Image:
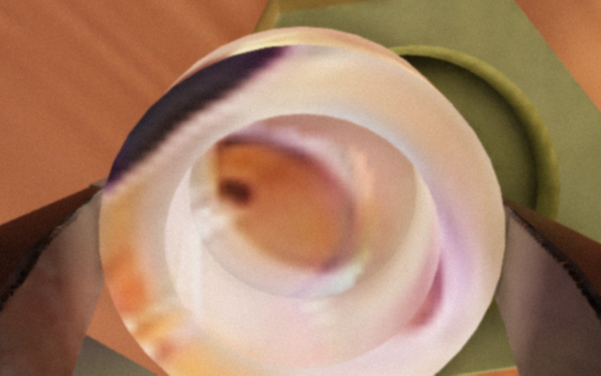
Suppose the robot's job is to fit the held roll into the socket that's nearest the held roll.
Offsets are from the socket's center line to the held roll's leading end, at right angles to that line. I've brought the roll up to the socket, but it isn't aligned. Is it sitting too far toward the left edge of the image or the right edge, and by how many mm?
The left edge, 20 mm

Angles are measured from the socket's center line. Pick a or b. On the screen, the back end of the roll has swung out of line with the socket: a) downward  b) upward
a

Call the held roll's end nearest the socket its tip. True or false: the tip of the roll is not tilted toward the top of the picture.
False

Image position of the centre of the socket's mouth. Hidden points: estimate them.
[417, 188]

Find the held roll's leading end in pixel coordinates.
[302, 195]

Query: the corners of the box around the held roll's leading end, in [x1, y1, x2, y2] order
[136, 27, 468, 341]

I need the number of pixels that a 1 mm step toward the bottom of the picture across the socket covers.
5.7

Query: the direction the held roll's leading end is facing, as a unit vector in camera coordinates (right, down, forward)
[-0.01, -0.28, 0.96]

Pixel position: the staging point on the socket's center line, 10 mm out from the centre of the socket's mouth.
[428, 191]

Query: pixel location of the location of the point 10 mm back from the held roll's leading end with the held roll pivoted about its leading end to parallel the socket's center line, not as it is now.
[302, 200]

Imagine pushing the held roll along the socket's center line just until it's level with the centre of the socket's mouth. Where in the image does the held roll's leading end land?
[302, 189]
